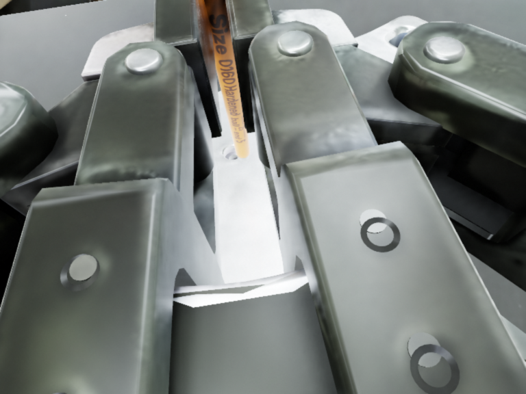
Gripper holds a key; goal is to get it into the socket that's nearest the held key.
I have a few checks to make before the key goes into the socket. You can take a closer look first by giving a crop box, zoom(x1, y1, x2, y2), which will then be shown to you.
zoom(190, 100, 300, 210)
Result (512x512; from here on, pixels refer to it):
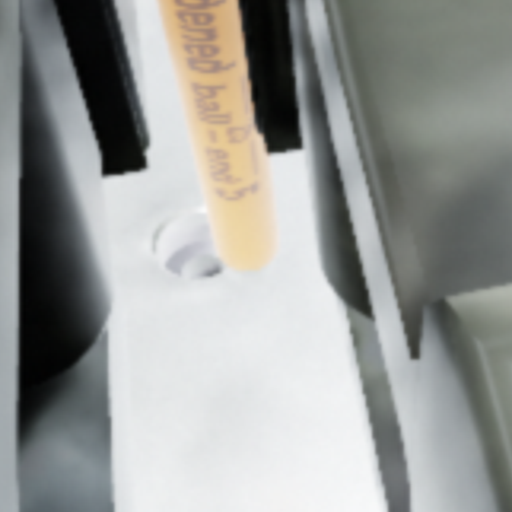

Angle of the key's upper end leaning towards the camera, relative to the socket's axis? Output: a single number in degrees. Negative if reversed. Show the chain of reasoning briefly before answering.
If it were straight, the key would be seen about 40° from end-on
It's seen about 19° from end-on
Its upper end leans 40 - 19 = 21° nearer to the camera, so its lower end points further from the camera
Answer: 21

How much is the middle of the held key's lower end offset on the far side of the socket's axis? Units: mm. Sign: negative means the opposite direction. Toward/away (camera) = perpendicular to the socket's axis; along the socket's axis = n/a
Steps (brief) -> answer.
Lower end at (252, 271), socket at (198, 242)
Gap along the axis ≈ 14.6 mm
Pushed straight in, it lands at (263, 342)
Its miss has a component of 109.4 px nearer to the camera
Scale that way ≈ 5.78 px/mm
Offset = 109.4 / 5.78 = 18.9 mm
Answer: -18.9

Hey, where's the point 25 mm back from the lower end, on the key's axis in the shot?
(239, 197)

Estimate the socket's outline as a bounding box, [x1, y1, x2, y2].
[155, 209, 240, 275]

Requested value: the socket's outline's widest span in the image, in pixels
86

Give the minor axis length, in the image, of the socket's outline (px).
65

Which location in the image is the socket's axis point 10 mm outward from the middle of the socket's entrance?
(189, 192)

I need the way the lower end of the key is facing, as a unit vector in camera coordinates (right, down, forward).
[0.00, 0.21, 0.98]

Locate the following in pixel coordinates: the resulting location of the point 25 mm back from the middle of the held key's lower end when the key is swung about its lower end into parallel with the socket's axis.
(231, 126)
